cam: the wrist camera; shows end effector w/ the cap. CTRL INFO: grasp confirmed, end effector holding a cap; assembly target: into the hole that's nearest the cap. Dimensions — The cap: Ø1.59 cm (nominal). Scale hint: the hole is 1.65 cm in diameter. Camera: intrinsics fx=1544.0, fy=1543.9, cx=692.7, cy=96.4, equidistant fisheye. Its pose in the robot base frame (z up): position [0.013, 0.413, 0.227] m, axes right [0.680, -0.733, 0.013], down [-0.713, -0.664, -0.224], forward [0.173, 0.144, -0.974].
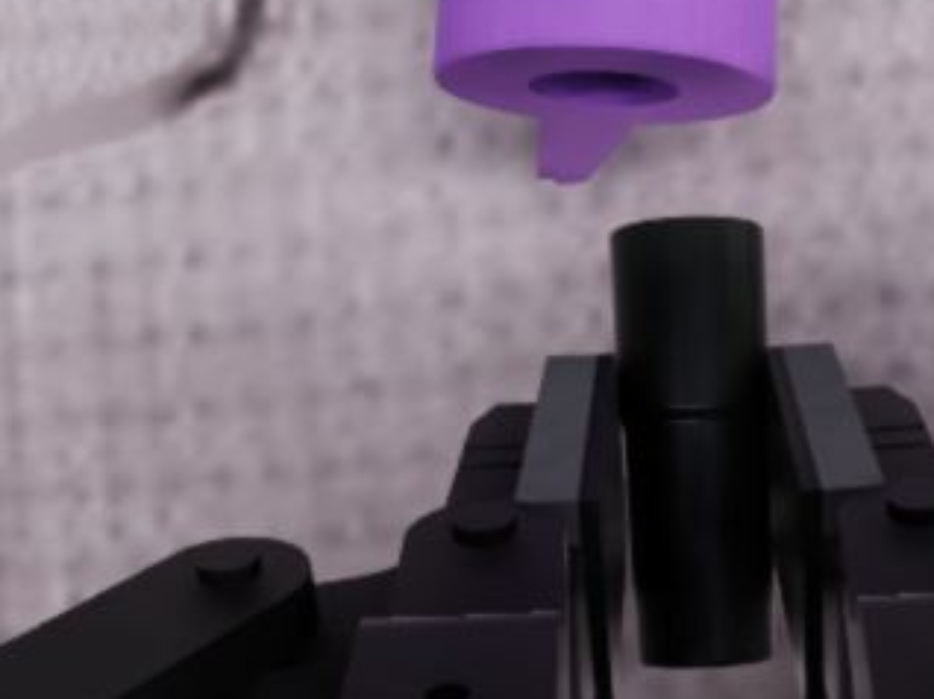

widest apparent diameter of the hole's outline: 152 px
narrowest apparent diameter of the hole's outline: 35 px
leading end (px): [686, 231]
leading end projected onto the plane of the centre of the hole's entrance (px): [691, 77]
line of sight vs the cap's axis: 79 degrees
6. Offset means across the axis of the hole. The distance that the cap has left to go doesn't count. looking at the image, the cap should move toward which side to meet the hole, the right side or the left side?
the left side
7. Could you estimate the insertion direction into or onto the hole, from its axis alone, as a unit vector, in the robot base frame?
[0.76, 0.65, 0.00]
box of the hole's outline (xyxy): [528, 71, 680, 106]
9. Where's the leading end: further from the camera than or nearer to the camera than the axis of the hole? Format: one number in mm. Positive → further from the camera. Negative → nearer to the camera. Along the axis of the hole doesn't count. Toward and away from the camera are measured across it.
-7.4
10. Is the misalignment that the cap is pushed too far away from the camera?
No
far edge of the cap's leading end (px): [683, 245]
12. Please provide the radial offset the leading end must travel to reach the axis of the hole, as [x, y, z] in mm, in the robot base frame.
[-6.2, 7.1, -7.1]
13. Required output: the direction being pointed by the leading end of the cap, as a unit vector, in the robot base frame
[0.70, 0.71, -0.06]
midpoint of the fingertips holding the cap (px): [696, 466]
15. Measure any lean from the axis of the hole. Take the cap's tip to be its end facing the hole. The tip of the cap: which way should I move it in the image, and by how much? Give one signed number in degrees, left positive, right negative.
-5°
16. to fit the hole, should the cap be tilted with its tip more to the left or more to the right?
right
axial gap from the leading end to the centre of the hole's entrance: 16.2 mm
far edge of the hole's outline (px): [605, 106]
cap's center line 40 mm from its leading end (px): [705, 625]
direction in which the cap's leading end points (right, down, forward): [-0.05, -0.96, 0.28]
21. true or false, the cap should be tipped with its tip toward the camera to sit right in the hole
true
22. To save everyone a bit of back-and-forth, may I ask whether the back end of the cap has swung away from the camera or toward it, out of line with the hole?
Toward
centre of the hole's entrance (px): [604, 89]
